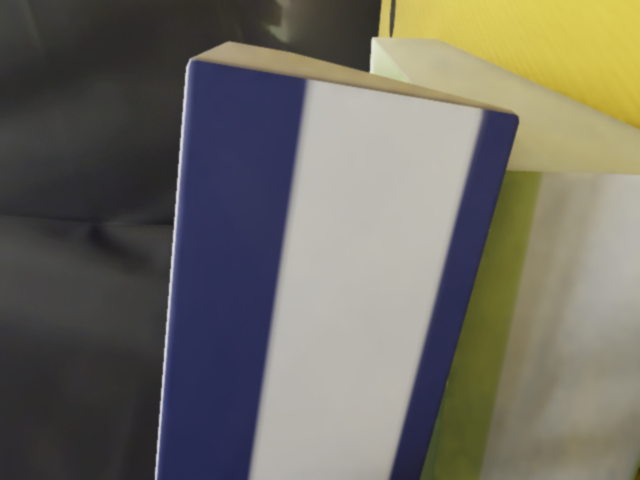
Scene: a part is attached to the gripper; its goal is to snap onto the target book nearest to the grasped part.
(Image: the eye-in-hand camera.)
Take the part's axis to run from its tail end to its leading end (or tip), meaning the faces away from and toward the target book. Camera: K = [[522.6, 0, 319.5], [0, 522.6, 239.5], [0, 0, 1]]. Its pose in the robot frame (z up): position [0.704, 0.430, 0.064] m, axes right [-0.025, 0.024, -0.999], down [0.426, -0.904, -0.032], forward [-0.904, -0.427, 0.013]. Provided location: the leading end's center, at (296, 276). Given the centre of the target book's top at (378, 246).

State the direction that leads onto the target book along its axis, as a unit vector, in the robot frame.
[0.00, 0.00, -1.00]

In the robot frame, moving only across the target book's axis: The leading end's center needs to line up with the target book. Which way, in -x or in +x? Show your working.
Move down in the image ≈ -13.4 mm, along [0.46, -0.89, 0.00]
Move away from the camera ≈ 31.9 mm, along [-0.89, -0.46, 0.00]
x: -13.4 × 0.46 + 31.9 × -0.89 = -34.6 mm
So: -x

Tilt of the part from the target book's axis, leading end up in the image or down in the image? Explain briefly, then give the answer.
Leading end at (296, 276)
30 mm back along its center line: (216, 269)
If it were straight, that would be at (217, 273)
The difference has a component of 4.9 px up in the image
At about 2.67 px/mm, that's 4.9 / 2.67 = 1.8 mm
Its tail end leans asin(1.8 / 30) = 3° that way, so its leading end points down in the image
So: down

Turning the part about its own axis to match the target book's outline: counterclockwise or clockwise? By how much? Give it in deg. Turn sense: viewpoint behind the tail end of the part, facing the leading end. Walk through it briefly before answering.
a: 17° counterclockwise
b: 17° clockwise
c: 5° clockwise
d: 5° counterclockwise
Across its leading end, its midline runs from (269, 440) to (331, 62)
Matched to the target book, that would run from (268, 429) to (334, 64)
So it's rolled about 5° counterclockwise
So: c

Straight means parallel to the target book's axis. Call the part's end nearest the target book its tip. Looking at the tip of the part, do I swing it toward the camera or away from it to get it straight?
Toward

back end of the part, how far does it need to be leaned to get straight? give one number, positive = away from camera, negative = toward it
+12°

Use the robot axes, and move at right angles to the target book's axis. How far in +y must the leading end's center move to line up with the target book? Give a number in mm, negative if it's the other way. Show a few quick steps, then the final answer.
Move down in the image ≈ -13.4 mm, along [0.46, -0.89, 0.00]
Move away from the camera ≈ 31.9 mm, along [-0.89, -0.46, 0.00]
y: -13.4 × -0.89 + 31.9 × -0.46 = -2.7 mm
So: -2.7

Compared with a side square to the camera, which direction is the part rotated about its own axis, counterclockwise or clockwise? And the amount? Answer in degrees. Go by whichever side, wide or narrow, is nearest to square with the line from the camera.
24° clockwise
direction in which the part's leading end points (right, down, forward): [0.98, 0.10, 0.20]
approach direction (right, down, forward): [1.00, 0.03, -0.01]
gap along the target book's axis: 34.1 mm
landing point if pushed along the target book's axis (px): (386, 279)
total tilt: 13°
